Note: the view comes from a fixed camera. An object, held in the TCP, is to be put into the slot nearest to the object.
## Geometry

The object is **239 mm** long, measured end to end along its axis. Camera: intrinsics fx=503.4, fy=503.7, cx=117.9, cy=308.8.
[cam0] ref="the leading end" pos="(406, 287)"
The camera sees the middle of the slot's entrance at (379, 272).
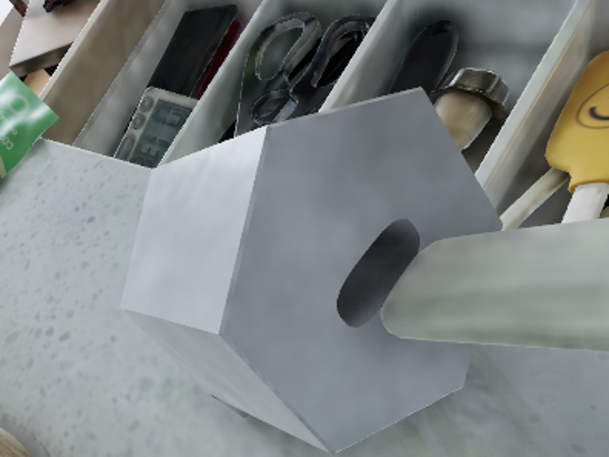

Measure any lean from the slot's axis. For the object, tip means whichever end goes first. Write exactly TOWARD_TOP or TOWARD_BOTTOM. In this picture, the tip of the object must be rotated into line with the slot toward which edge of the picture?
TOWARD_TOP
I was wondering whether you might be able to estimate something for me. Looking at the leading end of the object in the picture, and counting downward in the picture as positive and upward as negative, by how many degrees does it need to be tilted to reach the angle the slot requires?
-5.2°
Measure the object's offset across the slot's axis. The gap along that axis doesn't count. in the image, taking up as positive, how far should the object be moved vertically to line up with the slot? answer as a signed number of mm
+2.2 mm
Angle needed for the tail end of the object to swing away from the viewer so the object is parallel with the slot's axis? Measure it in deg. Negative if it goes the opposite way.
1.4
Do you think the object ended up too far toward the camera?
Yes
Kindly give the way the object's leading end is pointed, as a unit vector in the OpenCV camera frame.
[-0.33, -0.01, 0.94]
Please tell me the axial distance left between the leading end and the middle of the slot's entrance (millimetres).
7.5 mm
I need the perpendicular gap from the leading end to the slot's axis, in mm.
3.3 mm
